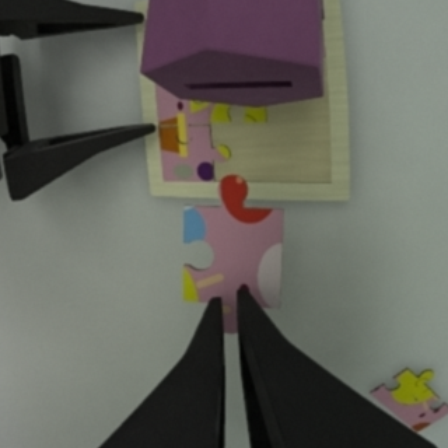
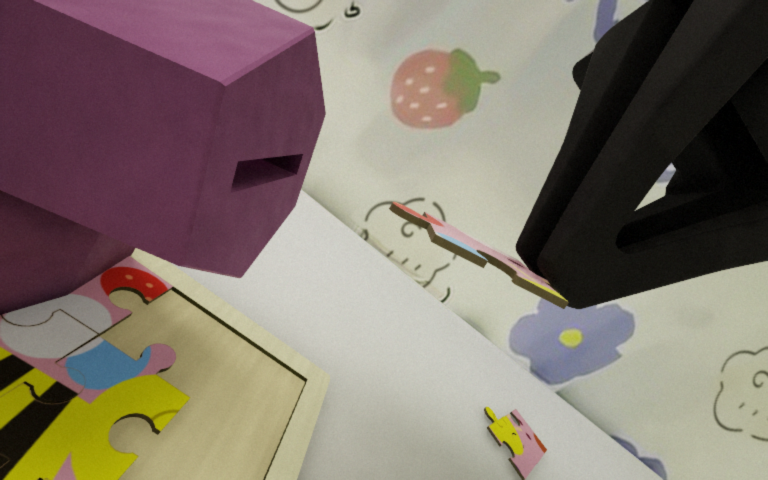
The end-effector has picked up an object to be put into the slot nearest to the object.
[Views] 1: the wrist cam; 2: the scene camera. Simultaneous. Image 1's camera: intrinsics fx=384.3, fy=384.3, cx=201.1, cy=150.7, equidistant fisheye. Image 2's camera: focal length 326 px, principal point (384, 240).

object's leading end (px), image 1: (232, 174)
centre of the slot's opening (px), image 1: (237, 85)
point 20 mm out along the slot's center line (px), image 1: (234, 149)
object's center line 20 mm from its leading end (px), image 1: (232, 242)
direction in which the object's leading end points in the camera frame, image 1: [0.00, -1.00, 0.07]
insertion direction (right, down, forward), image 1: [0.07, -0.99, 0.12]
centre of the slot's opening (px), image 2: (274, 169)
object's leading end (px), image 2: (390, 205)
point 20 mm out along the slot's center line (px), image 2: (354, 204)
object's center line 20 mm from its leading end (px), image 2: (466, 243)
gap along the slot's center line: 27.8 mm
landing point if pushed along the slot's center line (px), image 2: (279, 156)
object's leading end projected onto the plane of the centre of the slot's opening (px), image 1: (237, 82)
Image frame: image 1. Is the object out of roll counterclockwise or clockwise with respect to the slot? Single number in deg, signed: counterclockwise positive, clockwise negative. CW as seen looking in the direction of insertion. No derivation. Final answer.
-4.6
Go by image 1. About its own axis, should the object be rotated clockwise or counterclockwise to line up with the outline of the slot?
counterclockwise
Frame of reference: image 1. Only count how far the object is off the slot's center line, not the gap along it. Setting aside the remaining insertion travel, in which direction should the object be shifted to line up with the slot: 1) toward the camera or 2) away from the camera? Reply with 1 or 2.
2
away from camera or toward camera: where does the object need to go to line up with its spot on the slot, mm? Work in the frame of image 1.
away from camera, 3.1 mm
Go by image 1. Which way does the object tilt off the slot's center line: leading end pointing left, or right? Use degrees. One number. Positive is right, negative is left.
-3.8
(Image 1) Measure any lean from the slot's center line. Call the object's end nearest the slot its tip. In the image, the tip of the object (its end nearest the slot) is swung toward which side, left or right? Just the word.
left
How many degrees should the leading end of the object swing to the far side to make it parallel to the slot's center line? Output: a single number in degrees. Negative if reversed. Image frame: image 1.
3.3
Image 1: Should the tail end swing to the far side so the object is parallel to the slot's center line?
no
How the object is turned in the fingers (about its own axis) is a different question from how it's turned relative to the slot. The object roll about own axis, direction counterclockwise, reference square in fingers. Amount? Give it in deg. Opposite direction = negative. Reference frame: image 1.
13.5
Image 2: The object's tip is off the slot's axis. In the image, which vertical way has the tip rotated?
Up
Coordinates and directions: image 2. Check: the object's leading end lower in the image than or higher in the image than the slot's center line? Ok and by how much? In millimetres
3.1 mm higher
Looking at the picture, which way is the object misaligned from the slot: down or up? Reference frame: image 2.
Up
